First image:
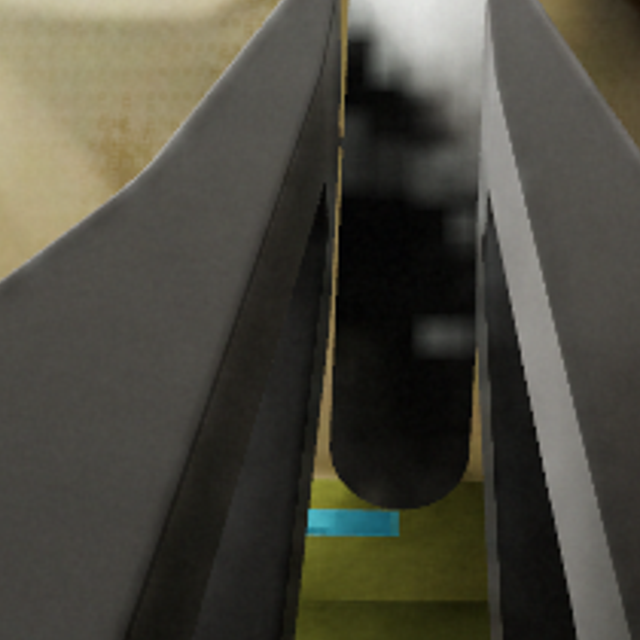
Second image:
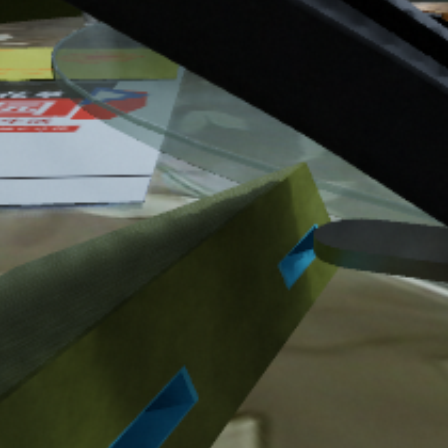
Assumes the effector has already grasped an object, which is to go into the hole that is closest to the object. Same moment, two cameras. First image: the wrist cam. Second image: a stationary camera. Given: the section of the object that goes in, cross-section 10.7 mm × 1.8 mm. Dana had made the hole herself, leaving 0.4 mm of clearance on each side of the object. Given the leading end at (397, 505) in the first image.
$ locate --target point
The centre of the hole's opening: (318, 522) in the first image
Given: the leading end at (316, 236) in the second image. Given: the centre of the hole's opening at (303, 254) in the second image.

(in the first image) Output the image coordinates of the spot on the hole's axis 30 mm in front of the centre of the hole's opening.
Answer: (313, 238)
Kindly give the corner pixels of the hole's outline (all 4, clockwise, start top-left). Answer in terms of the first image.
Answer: (247, 507), (390, 512), (390, 535), (244, 530)
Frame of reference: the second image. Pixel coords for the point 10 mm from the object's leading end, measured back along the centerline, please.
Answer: (411, 248)
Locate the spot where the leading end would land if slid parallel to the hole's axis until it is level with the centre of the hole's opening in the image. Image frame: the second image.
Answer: (272, 250)
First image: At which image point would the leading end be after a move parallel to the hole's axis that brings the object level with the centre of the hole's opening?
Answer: (396, 551)
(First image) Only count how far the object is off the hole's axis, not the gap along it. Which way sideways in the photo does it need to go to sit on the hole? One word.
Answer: left
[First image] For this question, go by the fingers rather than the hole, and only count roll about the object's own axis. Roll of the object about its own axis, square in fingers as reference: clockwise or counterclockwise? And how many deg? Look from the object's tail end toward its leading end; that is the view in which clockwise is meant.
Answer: 2.6 degrees clockwise
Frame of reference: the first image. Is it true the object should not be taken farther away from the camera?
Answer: No
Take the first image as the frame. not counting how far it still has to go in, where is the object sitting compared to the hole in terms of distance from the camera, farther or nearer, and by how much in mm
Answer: nearer, 3.2 mm
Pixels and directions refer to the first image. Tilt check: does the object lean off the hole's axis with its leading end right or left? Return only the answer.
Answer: left
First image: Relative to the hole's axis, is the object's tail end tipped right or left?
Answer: right
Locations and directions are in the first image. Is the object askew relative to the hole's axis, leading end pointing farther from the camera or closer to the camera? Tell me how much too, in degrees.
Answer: 22.8 degrees closer
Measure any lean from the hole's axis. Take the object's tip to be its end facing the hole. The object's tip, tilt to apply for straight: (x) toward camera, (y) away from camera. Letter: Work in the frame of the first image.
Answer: y
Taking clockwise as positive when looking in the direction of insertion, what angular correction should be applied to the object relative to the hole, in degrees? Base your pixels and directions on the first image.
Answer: -4.3°
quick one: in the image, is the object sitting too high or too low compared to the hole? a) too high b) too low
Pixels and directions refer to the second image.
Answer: a
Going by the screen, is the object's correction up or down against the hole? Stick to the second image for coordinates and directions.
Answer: The correction is down on the screen.
